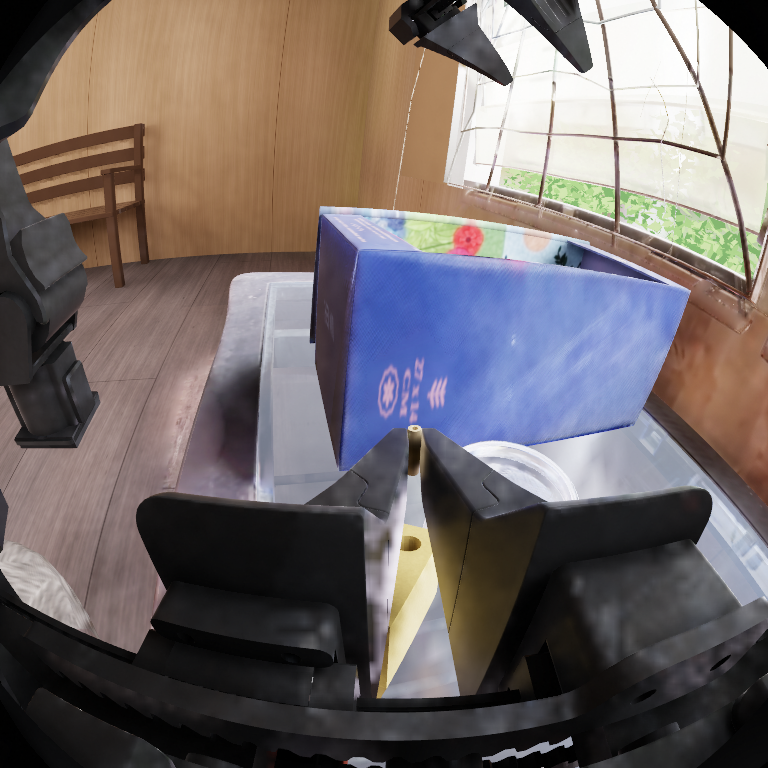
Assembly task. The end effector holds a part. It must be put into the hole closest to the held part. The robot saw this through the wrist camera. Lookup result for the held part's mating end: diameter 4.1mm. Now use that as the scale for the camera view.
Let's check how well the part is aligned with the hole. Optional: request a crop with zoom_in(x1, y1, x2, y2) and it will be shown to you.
zoom_in(280, 390, 510, 620)
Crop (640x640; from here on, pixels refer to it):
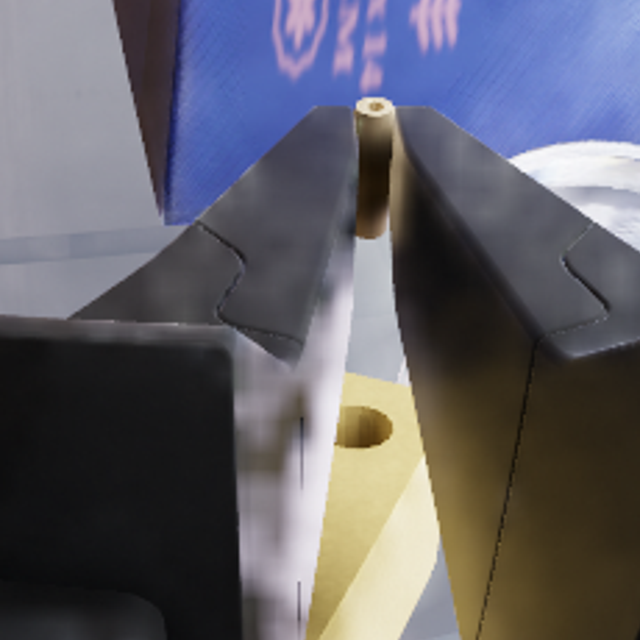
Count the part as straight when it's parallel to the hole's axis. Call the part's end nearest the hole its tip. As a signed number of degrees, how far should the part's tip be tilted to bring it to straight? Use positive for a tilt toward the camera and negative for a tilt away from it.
+11°
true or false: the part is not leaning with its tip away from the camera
false
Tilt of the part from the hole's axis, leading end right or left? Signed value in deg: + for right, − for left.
0
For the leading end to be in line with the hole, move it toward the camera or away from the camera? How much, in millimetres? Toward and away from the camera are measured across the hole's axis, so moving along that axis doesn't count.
0.6 mm toward
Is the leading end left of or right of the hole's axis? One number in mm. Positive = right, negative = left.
0.2
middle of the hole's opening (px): (355, 426)
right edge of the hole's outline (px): (394, 428)
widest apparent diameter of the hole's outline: 77 px
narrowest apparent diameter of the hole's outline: 43 px
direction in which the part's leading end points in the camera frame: [0.00, 0.92, 0.39]
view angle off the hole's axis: 54°
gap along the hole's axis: 25.9 mm
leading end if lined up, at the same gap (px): (366, 232)
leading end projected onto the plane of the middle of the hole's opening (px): (356, 423)
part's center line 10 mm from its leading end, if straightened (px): (373, 144)
